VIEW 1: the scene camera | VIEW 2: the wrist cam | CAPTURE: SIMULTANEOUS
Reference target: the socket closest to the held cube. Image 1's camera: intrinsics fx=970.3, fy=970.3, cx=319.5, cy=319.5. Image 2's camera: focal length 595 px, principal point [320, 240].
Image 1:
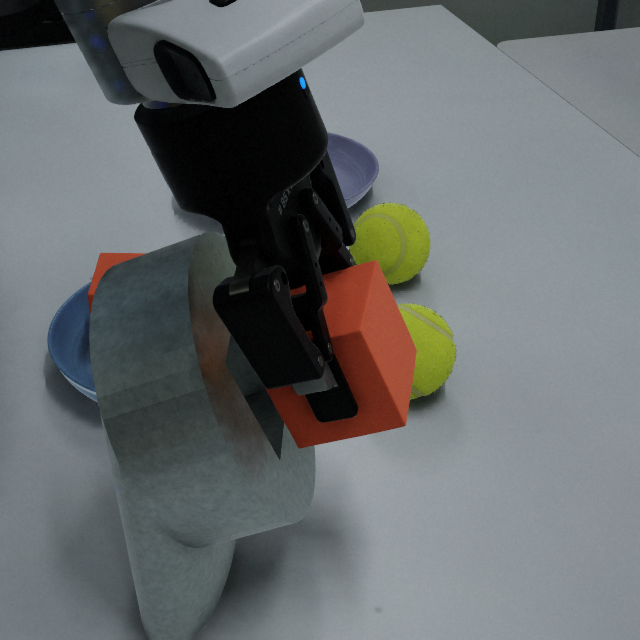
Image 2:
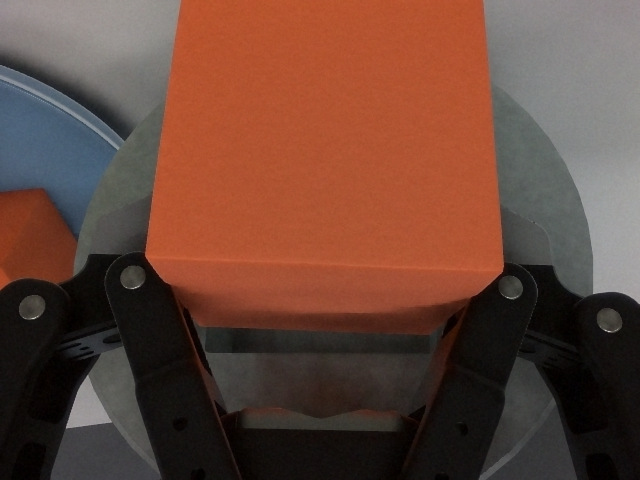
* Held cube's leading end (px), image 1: [286, 367]
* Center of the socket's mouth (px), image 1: [259, 373]
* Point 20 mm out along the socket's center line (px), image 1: [294, 363]
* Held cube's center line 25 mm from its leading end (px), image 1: [329, 356]
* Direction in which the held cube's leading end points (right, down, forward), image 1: [-0.91, 0.23, 0.36]
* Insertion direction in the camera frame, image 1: [-0.93, 0.30, 0.23]
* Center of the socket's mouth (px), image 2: [321, 244]
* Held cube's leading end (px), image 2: [319, 224]
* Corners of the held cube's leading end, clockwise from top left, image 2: [219, 124], [425, 134], [432, 336], [198, 327]
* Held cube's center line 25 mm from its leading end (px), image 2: [323, 185]
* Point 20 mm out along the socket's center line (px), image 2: [313, 218]
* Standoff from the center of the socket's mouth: 15.3 mm
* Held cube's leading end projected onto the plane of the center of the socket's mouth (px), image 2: [325, 243]
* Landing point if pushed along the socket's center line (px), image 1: [259, 375]

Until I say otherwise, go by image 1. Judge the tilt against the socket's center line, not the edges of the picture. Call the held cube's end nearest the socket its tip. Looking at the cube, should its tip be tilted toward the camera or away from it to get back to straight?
toward

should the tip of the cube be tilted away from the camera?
no

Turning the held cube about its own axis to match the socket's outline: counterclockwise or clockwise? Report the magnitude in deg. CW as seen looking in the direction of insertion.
1° counterclockwise

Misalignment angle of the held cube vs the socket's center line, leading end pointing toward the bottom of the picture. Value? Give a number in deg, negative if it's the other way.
-4

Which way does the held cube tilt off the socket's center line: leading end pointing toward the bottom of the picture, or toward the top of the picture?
Up

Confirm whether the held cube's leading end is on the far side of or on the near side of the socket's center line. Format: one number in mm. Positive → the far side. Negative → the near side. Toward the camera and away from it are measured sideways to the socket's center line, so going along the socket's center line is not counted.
-0.9

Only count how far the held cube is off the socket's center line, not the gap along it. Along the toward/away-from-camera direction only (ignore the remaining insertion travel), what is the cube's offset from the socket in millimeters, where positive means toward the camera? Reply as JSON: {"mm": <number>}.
{"mm": 0.9}

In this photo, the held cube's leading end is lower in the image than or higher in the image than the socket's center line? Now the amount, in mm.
0.8 mm lower

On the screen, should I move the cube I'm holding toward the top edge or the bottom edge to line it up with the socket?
top

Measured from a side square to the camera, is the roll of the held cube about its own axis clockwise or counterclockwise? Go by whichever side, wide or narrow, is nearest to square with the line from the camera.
Counterclockwise
